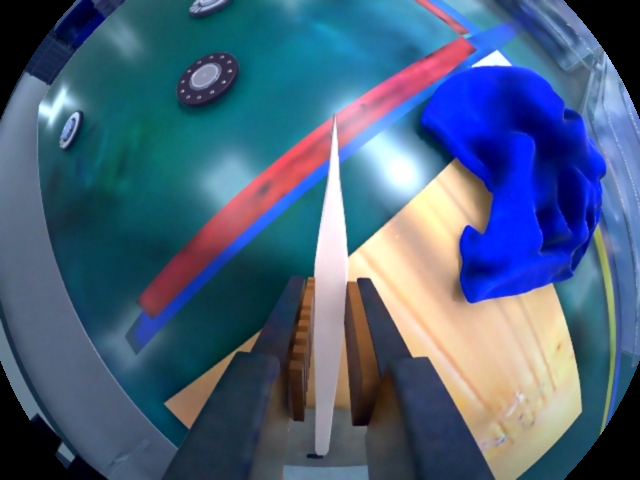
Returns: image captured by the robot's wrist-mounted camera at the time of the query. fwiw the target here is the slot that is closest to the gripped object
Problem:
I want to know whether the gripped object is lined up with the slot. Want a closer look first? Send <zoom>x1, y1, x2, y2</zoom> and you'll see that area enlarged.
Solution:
<zoom>290, 380, 390, 480</zoom>
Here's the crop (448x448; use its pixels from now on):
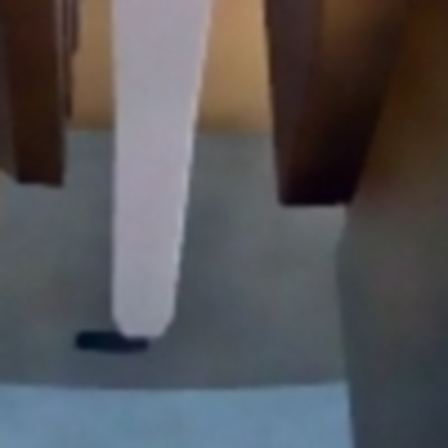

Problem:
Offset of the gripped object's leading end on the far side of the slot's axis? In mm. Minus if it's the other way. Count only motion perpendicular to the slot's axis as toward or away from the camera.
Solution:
0

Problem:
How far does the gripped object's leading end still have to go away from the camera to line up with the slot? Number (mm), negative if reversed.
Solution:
0

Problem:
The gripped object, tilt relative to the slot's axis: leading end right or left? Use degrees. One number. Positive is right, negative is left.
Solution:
0

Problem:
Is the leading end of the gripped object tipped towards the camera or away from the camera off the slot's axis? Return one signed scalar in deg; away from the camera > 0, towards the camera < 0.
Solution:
-1
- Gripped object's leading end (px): [141, 330]
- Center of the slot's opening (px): [111, 342]
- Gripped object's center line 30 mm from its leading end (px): [156, 109]
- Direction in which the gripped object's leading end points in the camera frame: [-0.04, 1.00, -0.02]
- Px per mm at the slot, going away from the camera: 7.3
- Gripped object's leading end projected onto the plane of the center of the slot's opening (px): [140, 340]
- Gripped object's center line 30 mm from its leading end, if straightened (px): [155, 113]
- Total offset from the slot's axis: 3 mm
